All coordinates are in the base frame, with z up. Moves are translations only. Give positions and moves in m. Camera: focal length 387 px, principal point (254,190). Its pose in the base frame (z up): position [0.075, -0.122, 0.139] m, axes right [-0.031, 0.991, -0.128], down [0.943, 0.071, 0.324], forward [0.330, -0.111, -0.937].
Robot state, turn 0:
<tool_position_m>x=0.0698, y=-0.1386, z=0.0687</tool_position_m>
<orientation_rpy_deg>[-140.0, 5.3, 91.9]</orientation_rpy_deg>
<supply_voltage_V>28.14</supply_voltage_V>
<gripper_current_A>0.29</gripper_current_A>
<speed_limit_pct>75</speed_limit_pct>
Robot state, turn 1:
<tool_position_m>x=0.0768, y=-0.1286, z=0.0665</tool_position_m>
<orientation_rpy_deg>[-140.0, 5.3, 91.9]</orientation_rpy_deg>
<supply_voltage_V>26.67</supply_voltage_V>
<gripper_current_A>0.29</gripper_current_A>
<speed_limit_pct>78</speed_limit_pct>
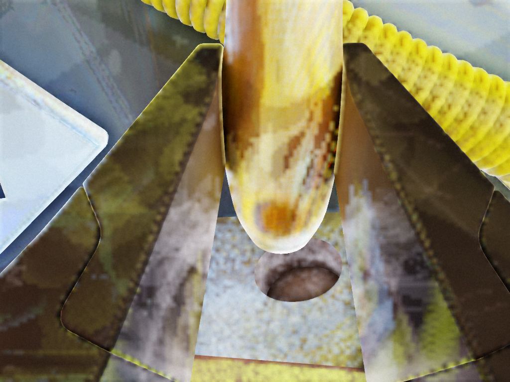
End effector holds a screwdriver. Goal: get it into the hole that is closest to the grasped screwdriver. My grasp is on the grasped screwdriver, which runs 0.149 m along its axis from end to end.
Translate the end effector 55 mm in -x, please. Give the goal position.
x=0.0218, y=-0.1286, z=0.0665

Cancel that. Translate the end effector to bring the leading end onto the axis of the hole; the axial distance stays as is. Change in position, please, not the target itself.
x=-0.0018, y=0.0002, z=-0.0048
